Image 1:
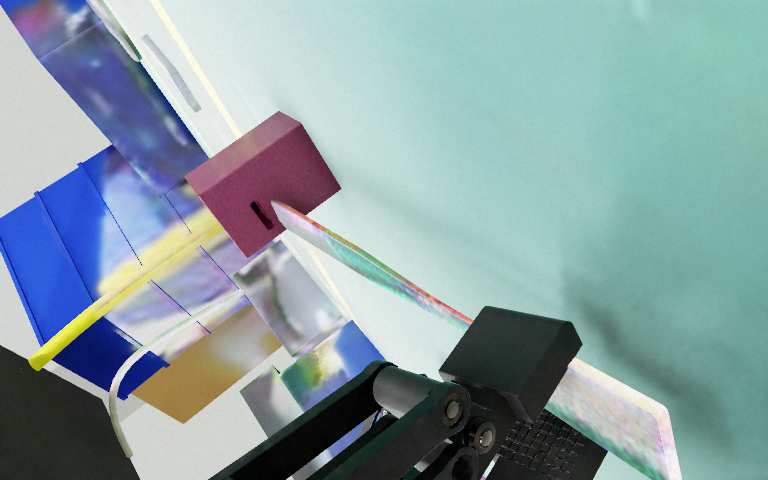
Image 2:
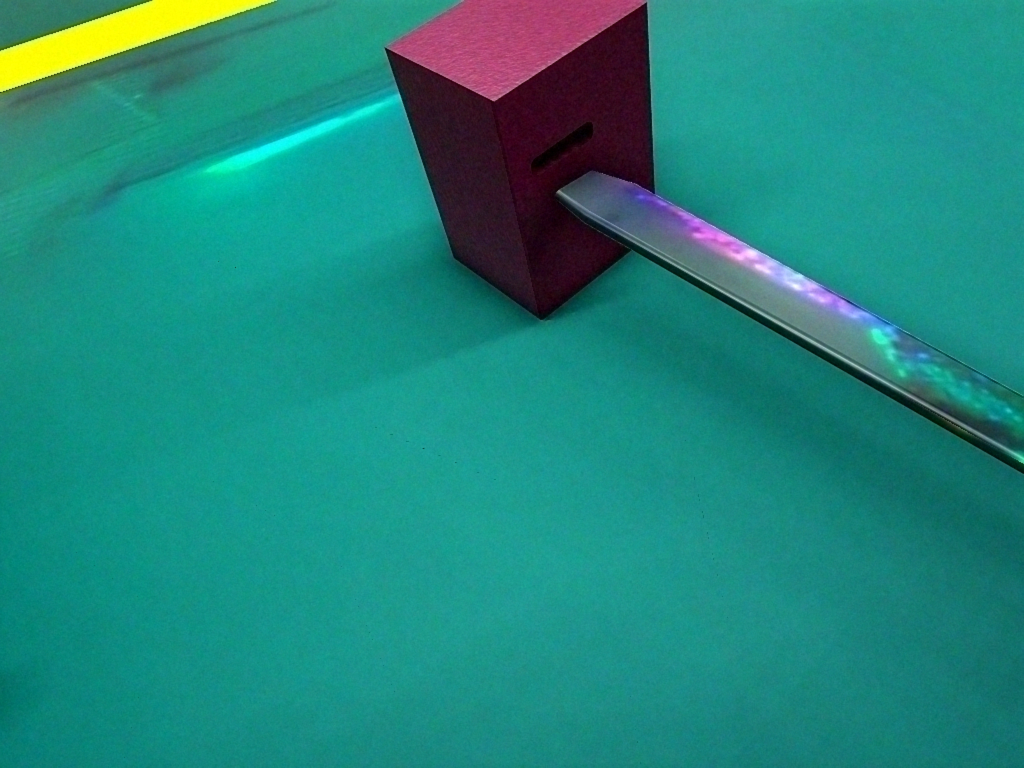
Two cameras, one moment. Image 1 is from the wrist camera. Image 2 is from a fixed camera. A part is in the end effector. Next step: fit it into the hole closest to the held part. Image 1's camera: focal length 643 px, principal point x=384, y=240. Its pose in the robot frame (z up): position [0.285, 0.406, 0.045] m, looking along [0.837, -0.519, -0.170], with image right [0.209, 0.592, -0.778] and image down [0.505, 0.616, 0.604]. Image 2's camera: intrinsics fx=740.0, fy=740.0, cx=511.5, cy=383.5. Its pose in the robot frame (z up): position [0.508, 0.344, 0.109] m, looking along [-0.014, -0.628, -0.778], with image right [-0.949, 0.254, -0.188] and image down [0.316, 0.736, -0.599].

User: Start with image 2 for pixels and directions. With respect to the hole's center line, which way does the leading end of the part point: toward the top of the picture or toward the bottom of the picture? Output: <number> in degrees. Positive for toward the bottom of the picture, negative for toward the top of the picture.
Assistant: -1

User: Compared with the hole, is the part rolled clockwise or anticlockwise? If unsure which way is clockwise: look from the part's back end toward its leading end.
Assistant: Clockwise

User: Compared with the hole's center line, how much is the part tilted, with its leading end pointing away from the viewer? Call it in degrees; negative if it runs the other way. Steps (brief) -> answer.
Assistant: If it were straight, the part would be seen about 52° from end-on
It's seen about 57° from end-on
Its back end leans 57 - 52 = 5° away from the viewer, so its leading end points toward the viewer
=> -5

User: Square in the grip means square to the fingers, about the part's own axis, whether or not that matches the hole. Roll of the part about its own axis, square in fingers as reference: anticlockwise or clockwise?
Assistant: Clockwise

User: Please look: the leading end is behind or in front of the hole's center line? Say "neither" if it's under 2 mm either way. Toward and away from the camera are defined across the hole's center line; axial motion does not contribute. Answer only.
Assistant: Behind

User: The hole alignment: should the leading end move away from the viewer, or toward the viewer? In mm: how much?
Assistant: Toward, 3.7 mm

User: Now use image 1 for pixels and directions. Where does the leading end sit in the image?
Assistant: x=276, y=210

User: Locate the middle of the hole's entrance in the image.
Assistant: x=262, y=215

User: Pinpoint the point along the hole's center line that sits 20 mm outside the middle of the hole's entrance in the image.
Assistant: x=277, y=231

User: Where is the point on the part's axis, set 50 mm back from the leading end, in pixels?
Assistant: x=327, y=241

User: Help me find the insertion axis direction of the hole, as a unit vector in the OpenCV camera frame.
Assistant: [-0.44, -0.33, 0.83]

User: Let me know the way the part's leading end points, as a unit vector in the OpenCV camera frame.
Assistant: [-0.48, -0.24, 0.84]

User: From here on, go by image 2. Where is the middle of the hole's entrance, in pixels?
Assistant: x=562, y=149

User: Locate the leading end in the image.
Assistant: x=574, y=184

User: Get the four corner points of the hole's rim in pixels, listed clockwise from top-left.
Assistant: x=529, y=161, x=591, y=118, x=593, y=137, x=533, y=179

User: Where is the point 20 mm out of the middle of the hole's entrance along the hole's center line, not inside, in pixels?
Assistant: x=651, y=194

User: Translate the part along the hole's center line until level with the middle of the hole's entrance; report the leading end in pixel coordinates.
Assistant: x=563, y=178

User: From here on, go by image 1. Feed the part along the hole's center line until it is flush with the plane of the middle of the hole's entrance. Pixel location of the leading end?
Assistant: x=274, y=208

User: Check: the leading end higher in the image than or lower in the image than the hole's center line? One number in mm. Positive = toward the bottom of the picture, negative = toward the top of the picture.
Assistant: -2.1
